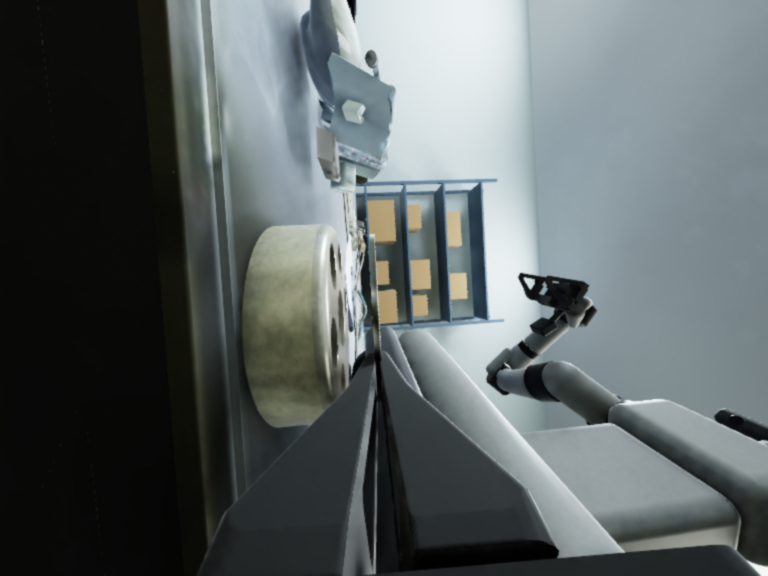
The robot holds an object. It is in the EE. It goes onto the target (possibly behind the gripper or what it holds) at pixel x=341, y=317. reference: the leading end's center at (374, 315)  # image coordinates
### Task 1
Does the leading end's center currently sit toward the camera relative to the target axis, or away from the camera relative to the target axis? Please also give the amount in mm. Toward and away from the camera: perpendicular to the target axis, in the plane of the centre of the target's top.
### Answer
Can't tell exactly from this view: probably between 10 mm toward and 13 mm away. A closer look or another angle would help.
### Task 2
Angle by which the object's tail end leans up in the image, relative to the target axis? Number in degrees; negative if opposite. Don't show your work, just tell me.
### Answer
-0.6
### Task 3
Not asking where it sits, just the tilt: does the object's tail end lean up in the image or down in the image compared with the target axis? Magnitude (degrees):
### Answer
down, 0.6 degrees
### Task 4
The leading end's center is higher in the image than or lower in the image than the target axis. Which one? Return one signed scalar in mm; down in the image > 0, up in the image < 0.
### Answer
0
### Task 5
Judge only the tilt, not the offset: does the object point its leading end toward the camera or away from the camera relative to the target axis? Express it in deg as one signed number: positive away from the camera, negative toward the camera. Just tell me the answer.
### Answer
3.1
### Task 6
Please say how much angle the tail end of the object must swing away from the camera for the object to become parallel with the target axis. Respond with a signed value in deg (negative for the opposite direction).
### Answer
3.1
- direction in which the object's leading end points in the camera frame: [-1.00, 0.06, -0.03]
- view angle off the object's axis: 88.9 degrees
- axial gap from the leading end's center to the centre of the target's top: 19 mm
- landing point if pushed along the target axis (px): (341, 317)
